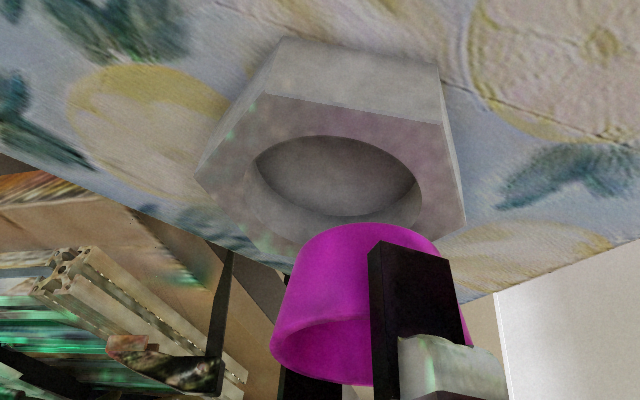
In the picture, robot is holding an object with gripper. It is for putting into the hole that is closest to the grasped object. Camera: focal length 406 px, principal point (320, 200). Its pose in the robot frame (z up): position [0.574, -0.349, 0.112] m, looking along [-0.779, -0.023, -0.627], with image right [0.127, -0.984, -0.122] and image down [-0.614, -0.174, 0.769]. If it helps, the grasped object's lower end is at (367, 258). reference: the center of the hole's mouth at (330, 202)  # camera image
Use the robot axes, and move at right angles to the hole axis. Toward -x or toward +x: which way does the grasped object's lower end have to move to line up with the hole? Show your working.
Move to the right ≈ -14.4 mm, along [0.13, -0.99, 0.00]
Move away from the viewer ≈ -17.5 mm, along [-0.99, -0.13, 0.00]
x: -14.4 × 0.13 + -17.5 × -0.99 = 15.5 mm
=> +x
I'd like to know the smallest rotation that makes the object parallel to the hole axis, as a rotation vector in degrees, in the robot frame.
[-3, -1, 0]
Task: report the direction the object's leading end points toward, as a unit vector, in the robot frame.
[-0.02, 0.06, -1.00]
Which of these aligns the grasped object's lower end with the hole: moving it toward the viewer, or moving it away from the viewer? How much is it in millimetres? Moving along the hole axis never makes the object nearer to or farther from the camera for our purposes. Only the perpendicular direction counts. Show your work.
Leading end at (367, 258), hole at (330, 202)
Gap along the axis ≈ 9.5 mm
Pushed straight in, it lands at (369, 236)
Its miss has a component of 29.9 px away from the viewer
Scale that way ≈ 1.71 px/mm
Offset = 29.9 / 1.71 = 17.5 mm
=> 17.5 mm toward
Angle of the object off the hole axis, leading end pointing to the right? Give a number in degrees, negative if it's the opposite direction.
-3
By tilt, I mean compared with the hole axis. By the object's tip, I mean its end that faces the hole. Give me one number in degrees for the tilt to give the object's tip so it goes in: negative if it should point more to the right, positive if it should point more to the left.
-3°
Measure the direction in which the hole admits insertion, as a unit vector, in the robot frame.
[0.00, 0.00, -1.00]
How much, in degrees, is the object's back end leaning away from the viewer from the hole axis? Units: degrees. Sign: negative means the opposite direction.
-1
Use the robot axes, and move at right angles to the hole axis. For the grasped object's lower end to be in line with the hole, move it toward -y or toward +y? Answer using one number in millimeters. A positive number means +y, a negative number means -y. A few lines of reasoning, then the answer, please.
Move to the right ≈ -14.4 mm, along [0.13, -0.99, 0.00]
Move away from the viewer ≈ -17.5 mm, along [-0.99, -0.13, 0.00]
y: -14.4 × -0.99 + -17.5 × -0.13 = 16.5 mm
=> 16.5
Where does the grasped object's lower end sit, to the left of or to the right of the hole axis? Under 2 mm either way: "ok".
Right
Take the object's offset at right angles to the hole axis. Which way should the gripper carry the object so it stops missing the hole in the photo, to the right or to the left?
It should carry it to the left.
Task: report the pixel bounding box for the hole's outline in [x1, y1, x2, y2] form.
[242, 135, 421, 250]
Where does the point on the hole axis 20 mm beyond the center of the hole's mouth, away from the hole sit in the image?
(323, 253)
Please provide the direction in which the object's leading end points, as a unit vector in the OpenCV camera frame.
[0.06, -0.77, 0.64]
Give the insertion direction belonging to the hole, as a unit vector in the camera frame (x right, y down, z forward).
[0.12, -0.77, 0.63]
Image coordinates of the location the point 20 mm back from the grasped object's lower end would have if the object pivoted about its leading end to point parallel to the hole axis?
(364, 312)
